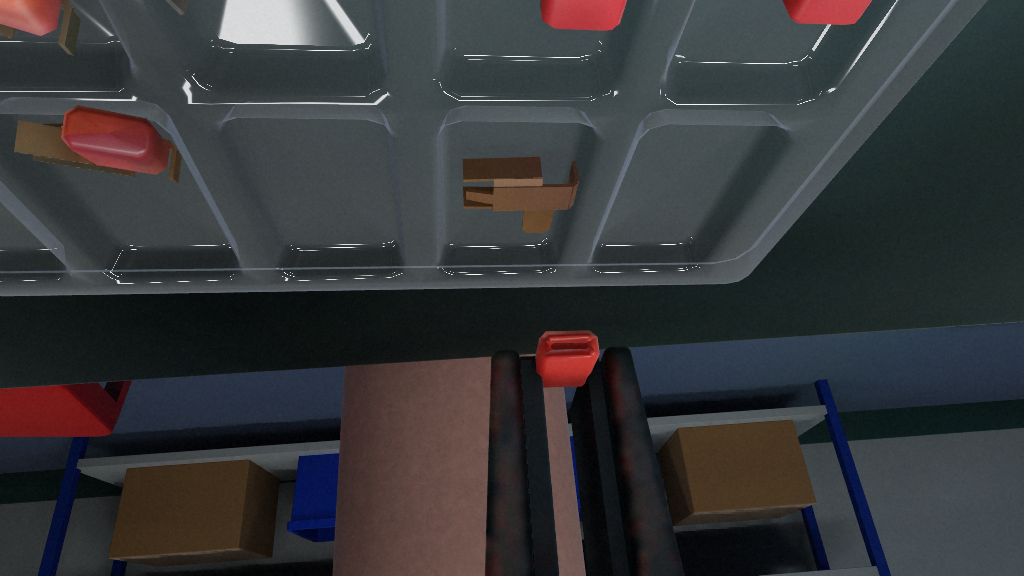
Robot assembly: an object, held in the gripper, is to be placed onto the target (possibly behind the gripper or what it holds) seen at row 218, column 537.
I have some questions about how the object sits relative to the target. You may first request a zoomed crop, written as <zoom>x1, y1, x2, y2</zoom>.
<zoom>400, 100, 700, 400</zoom>
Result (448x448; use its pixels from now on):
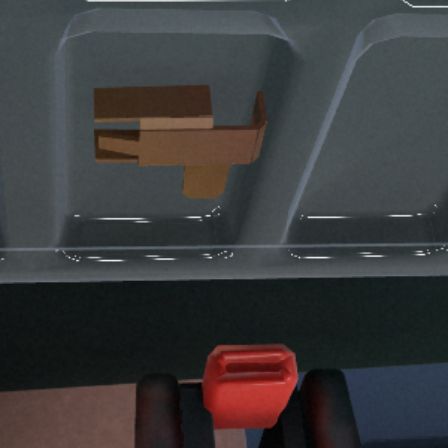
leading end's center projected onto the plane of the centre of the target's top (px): (224, 208)
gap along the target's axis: 18.2 mm
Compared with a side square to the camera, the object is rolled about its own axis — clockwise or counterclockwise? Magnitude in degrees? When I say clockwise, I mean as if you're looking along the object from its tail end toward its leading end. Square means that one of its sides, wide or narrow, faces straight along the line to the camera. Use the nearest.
clockwise, 9.1°
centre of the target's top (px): (205, 176)
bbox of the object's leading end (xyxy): [197, 342, 294, 390]
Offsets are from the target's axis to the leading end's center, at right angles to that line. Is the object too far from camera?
Yes
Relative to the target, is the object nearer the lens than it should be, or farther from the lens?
Farther
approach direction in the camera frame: [-0.07, -0.88, 0.47]
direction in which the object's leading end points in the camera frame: [-0.05, -0.88, 0.47]
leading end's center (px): (243, 367)
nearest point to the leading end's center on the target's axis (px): (223, 342)
